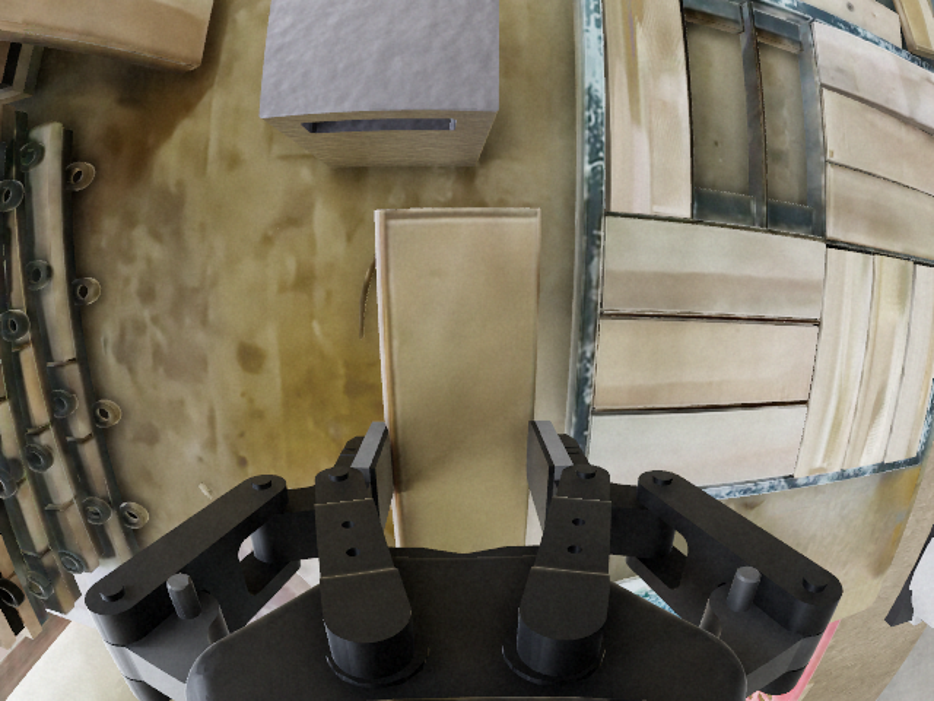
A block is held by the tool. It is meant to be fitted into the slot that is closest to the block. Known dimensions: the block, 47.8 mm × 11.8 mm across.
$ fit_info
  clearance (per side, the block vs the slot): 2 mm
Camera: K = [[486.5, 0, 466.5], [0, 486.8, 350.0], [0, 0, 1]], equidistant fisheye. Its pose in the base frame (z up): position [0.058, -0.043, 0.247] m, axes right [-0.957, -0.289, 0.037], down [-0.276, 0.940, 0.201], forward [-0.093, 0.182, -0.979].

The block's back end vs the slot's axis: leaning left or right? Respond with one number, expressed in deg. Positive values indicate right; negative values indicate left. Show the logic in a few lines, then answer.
Leading end at (459,207)
50 mm back along its center line: (460,372)
If it were straight, that would be at (456,377)
The difference has a component of 4.9 px right
At about 3.27 px/mm, that's 4.9 / 3.27 = 1.5 mm
Its back end leans asin(1.5 / 50) = 2° that way, so its leading end points left
So: 2
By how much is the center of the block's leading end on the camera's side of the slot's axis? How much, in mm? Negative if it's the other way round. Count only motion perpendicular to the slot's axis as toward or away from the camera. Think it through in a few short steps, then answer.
Leading end at (459,207), slot at (379,125)
Gap along the axis ≈ 31.0 mm
Pushed straight in, it lands at (461,105)
Its miss has a component of 20.8 px toward the camera
Scale that way ≈ 0.85 px/mm
Offset = 20.8 / 0.85 = 24.5 mm
So: 24.5
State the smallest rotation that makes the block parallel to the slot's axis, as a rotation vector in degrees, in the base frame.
[5, 2, -1]
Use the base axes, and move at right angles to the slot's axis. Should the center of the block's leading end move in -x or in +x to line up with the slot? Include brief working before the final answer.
Move right ≈ -25.6 mm, along [-0.96, -0.27, -0.07]
Move away from the camera ≈ 24.5 mm, along [0.07, 0.02, -1.00]
x: -25.6 × -0.96 + 24.5 × 0.07 = 26.3 mm
So: +x
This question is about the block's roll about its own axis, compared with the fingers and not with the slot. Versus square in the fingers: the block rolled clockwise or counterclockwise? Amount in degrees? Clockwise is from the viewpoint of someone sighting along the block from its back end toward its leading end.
Clockwise, 17°
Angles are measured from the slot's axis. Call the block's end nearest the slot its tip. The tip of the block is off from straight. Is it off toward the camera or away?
toward
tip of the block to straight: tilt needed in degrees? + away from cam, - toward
+5°
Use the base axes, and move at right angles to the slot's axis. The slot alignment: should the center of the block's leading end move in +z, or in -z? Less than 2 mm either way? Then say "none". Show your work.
Move right ≈ -25.6 mm, along [-0.96, -0.27, -0.07]
Move away from the camera ≈ 24.5 mm, along [0.07, 0.02, -1.00]
z: -25.6 × -0.07 + 24.5 × -1.0 = -22.7 mm
So: -z
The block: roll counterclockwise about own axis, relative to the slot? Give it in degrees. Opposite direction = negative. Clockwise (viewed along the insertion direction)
-16
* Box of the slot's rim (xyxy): [299, 118, 456, 133]
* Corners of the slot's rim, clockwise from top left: (299,123), (456,118), (455,130), (311,133)
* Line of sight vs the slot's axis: 75°
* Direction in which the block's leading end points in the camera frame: [0.00, -0.96, -0.30]
